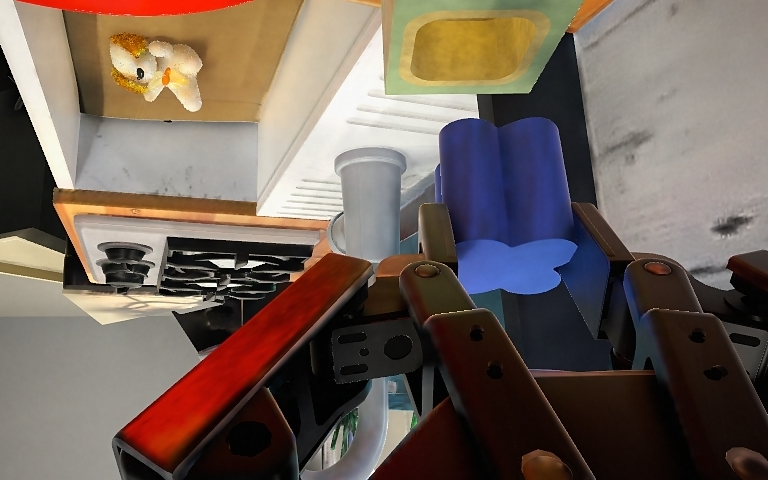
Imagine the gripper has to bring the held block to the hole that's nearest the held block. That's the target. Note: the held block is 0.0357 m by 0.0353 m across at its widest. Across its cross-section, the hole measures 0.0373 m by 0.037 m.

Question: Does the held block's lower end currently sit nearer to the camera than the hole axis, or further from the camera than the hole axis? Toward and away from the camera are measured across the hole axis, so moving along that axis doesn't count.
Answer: further
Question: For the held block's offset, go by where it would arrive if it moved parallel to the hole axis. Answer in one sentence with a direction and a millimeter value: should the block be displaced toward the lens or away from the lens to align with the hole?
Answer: It should be displaced 2 mm toward the lens.
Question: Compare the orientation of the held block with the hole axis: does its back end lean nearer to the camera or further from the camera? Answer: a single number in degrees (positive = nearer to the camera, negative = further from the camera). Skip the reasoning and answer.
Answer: 15
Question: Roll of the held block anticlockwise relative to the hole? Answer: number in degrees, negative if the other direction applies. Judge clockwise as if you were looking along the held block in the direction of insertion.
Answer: 3
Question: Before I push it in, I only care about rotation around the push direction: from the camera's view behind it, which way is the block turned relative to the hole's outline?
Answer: Counterclockwise
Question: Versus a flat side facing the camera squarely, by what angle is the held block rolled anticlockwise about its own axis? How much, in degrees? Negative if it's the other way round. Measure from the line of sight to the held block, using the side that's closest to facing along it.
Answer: -12
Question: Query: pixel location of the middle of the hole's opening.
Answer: (470, 52)
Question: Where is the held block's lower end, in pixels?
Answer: (493, 154)
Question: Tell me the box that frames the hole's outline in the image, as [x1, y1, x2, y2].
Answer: [407, 17, 544, 81]
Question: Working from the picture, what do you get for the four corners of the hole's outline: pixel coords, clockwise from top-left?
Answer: (418, 18), (544, 17), (512, 79), (407, 81)
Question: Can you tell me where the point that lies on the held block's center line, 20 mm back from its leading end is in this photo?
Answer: (499, 209)
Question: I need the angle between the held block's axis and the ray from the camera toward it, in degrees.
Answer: 54
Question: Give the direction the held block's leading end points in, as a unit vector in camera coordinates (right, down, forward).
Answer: [0.00, -0.88, 0.48]
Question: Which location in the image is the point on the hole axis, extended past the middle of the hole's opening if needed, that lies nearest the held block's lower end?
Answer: (477, 154)
